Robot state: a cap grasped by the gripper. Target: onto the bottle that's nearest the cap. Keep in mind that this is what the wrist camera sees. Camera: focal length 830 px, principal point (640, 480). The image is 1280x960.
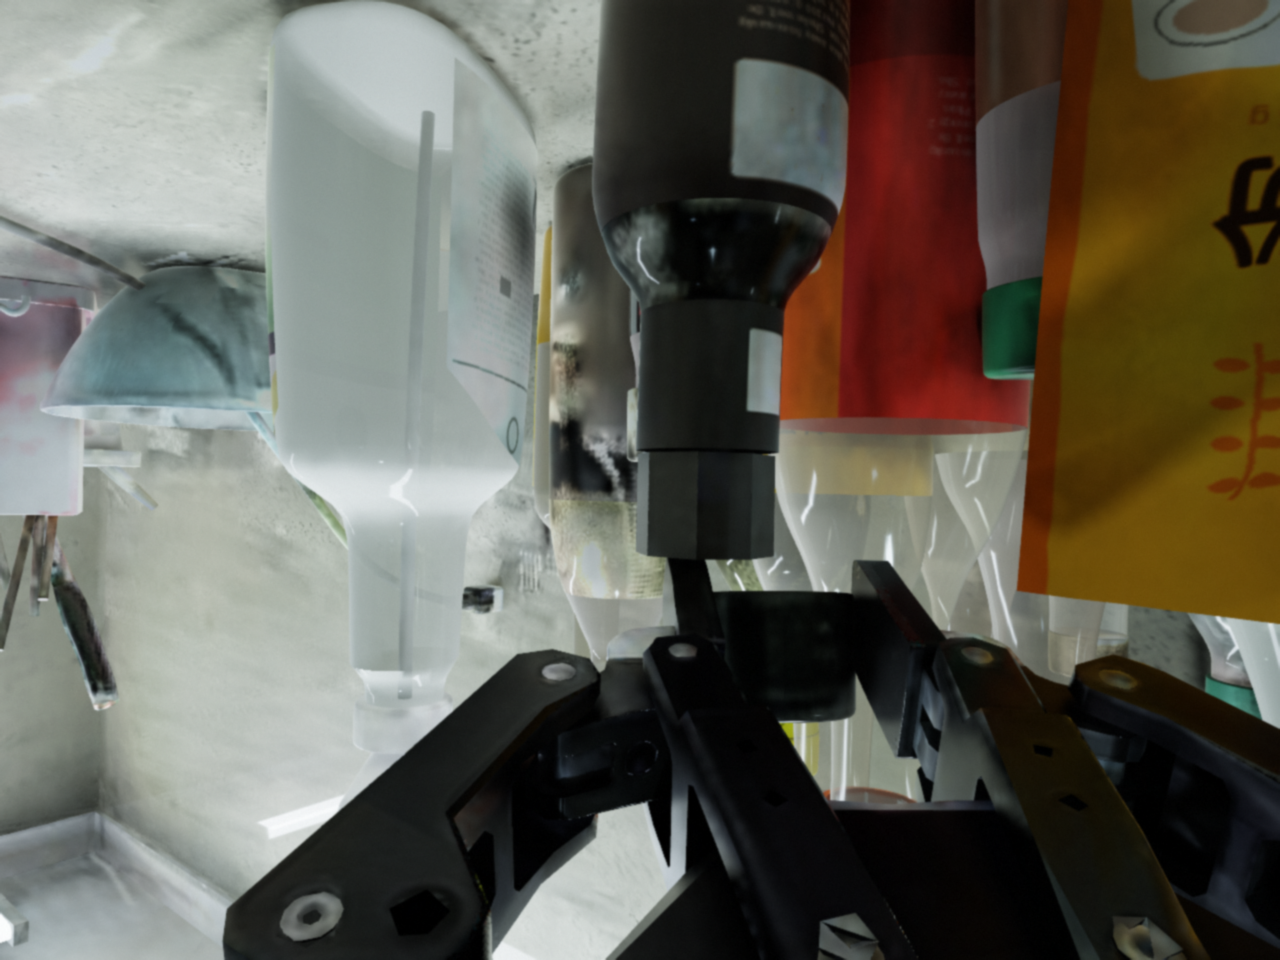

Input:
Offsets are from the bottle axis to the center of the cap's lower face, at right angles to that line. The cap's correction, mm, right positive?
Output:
-14.2 mm

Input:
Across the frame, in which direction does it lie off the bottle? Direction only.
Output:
right

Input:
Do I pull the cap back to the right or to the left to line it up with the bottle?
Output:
left

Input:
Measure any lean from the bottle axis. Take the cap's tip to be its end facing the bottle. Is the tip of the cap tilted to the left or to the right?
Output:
The tip is tilted to the left.

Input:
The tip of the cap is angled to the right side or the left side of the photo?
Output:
It is angled to the left side.

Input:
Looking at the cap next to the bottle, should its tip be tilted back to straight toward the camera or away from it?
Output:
Its tip should be tilted back toward the camera.

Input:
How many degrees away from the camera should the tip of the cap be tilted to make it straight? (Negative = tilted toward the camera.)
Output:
-9°
